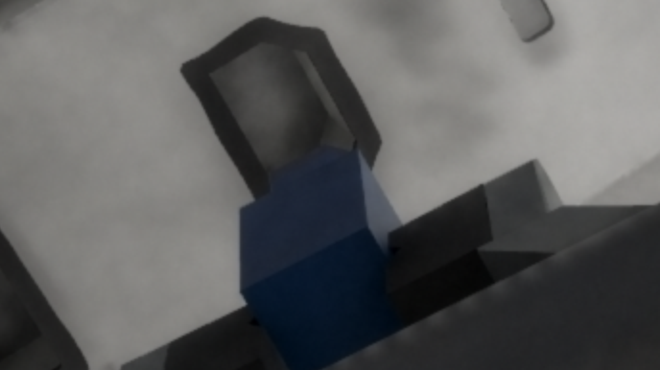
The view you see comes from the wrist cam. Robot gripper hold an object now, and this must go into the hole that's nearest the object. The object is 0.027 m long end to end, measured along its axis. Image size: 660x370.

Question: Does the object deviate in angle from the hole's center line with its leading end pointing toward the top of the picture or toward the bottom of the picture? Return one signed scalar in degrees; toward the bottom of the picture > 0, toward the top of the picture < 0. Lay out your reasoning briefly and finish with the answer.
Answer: Leading end at (349, 225)
20 mm back along its center line: (359, 321)
If it were straight, that would be at (412, 295)
The difference has a component of 23.7 px toward the bottom of the picture
At about 11.05 px/mm, that's 23.7 / 11.05 = 2.1 mm
Its rear end leans asin(2.1 / 20) = 6° that way, so its leading end points toward the top of the picture
=> -6

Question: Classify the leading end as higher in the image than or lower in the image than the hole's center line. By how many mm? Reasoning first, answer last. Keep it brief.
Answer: Leading end at (349, 225), hole at (292, 122)
Gap along the axis ≈ 23.1 mm
Pushed straight in, it lands at (289, 159)
Its miss has a component of 36.5 px toward the bottom of the picture
Scale that way ≈ 9.25 px/mm
Offset = 36.5 / 9.25 = 3.9 mm
=> Lower, 3.9 mm
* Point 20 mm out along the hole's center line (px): (343, 176)
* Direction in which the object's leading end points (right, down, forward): [-0.03, -0.32, 0.95]
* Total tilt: 14 degrees
